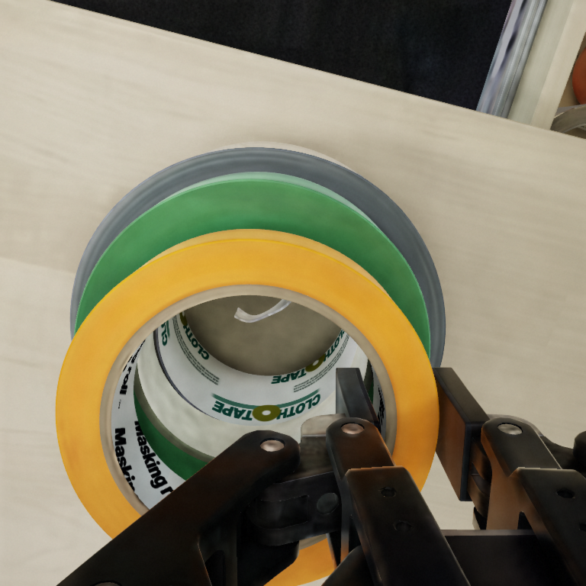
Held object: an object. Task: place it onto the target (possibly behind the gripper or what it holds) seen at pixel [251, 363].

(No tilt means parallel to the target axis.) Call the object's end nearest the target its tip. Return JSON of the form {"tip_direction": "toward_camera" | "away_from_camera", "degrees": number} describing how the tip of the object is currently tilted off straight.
{"tip_direction": "away_from_camera", "degrees": 4}
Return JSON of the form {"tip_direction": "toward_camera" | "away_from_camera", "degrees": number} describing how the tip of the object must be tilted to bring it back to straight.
{"tip_direction": "toward_camera", "degrees": 4}
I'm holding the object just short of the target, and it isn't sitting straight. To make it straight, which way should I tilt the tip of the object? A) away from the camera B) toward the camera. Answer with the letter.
B
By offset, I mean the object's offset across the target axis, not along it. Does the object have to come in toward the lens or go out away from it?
in
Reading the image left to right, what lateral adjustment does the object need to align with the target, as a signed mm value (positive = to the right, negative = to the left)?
-2.1 mm
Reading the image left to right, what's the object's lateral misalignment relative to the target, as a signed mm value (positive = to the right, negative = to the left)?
+2.1 mm
